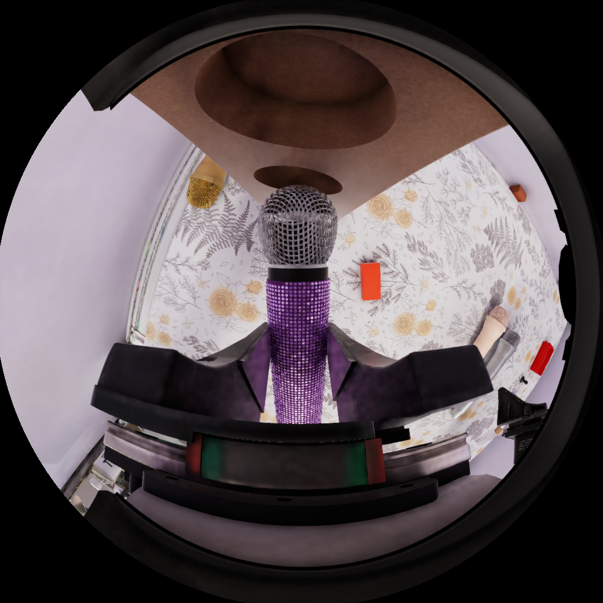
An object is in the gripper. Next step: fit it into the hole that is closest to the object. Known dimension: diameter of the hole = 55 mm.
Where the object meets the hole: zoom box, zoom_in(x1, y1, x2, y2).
zoom_in(120, 130, 430, 440)
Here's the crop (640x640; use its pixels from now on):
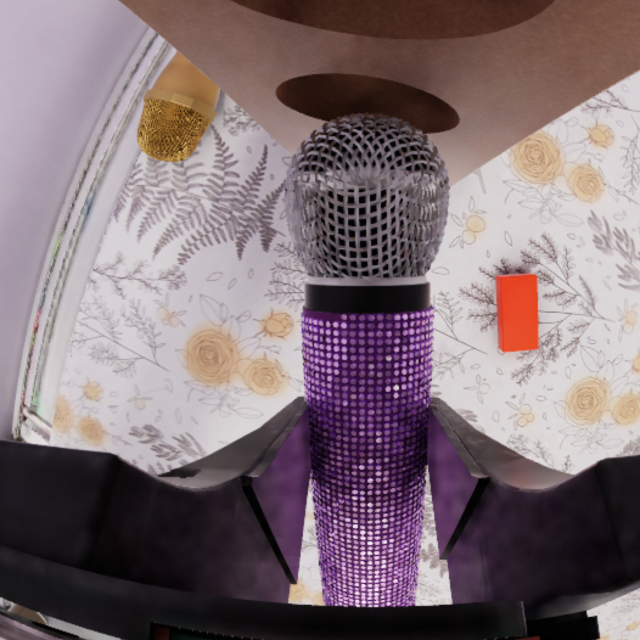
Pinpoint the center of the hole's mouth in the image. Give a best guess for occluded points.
(367, 107)
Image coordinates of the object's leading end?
(367, 117)
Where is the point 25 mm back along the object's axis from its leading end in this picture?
(367, 192)
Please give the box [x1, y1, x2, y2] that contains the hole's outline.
[275, 73, 459, 133]
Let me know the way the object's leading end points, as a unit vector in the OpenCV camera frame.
[0.00, -0.97, -0.23]
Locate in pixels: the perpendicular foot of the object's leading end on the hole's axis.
(366, 110)
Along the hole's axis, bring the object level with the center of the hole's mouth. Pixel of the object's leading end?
(367, 114)
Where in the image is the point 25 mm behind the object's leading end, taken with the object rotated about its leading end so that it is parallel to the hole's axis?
(354, 192)
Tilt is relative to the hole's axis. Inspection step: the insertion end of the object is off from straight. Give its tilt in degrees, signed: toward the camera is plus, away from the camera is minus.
-2°
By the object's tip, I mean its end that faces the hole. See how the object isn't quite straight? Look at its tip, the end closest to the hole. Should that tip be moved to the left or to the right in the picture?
Right
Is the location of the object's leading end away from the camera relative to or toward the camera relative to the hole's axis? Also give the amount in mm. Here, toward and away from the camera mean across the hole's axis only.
Away, 8 mm
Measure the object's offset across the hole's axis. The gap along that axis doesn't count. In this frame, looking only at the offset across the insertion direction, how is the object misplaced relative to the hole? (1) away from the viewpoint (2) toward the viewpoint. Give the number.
1
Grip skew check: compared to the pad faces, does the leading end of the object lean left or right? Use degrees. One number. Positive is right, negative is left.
1
